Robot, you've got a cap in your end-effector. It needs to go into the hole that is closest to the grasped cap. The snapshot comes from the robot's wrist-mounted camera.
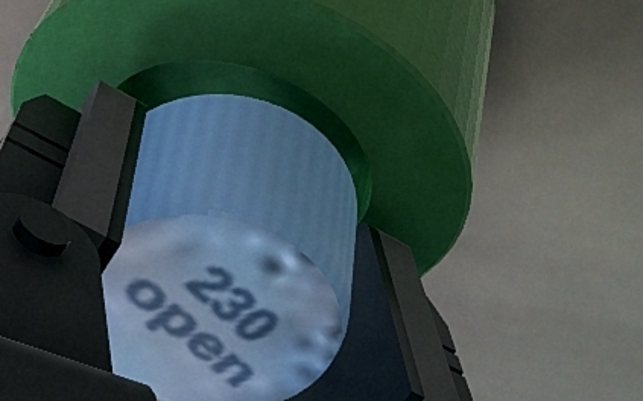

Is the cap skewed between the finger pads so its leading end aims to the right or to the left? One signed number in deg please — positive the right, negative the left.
0.1
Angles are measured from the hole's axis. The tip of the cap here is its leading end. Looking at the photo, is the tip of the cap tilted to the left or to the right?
To the left.
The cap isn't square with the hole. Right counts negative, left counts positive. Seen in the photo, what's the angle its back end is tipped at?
-5.4°
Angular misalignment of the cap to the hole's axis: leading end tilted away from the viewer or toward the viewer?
Away
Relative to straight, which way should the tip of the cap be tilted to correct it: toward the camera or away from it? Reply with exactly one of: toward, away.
toward
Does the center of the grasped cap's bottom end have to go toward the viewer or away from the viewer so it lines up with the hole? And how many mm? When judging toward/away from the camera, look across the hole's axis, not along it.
0.2 mm away
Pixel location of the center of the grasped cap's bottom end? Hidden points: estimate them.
(227, 197)
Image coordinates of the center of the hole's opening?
(231, 167)
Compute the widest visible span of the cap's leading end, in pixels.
257
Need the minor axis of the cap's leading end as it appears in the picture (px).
199
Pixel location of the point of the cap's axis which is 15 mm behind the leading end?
(213, 276)
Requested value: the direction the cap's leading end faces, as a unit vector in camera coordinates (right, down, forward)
[0.11, -0.54, 0.84]
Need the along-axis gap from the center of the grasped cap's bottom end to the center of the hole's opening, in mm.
5.3
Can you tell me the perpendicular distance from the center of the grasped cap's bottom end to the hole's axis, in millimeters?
1.0
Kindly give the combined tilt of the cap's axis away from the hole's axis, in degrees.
13.1
